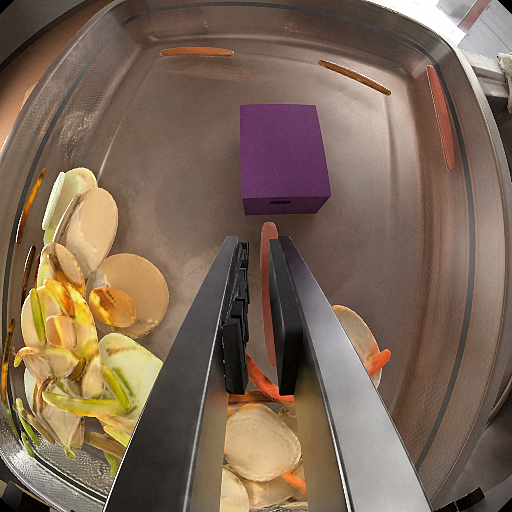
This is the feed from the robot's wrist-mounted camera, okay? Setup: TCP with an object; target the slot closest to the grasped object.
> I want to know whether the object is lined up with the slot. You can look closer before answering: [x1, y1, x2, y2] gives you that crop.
[210, 160, 310, 260]
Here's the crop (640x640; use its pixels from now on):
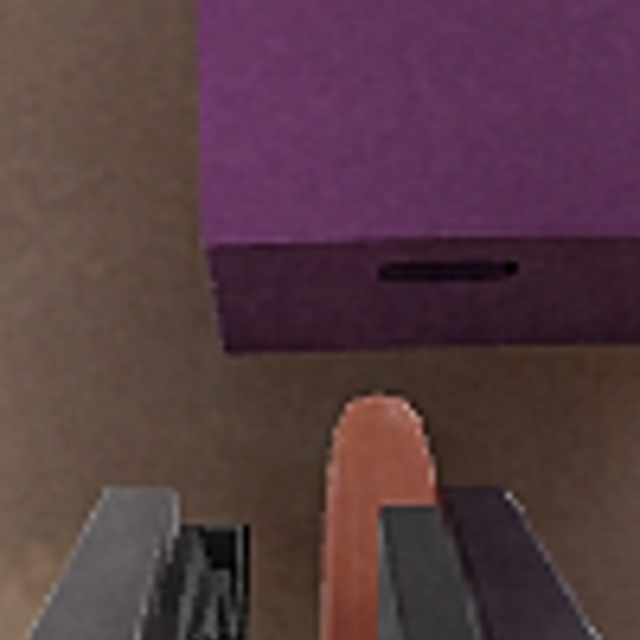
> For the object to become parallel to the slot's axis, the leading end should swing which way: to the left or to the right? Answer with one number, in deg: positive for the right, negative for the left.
0
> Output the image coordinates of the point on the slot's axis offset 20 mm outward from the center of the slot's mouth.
(466, 601)
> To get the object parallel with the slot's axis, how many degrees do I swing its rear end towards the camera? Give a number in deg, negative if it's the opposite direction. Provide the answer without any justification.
1
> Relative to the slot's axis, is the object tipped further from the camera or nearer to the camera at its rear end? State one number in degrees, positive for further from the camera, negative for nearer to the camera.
1
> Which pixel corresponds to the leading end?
(376, 395)
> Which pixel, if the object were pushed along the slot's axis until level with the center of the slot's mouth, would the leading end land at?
(369, 268)
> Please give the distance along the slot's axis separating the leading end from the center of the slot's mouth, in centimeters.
0.79 cm
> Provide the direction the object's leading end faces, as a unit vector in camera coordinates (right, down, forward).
[-0.05, -0.99, 0.09]
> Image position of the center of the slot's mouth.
(446, 271)
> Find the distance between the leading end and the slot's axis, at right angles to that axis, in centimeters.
0.48 cm
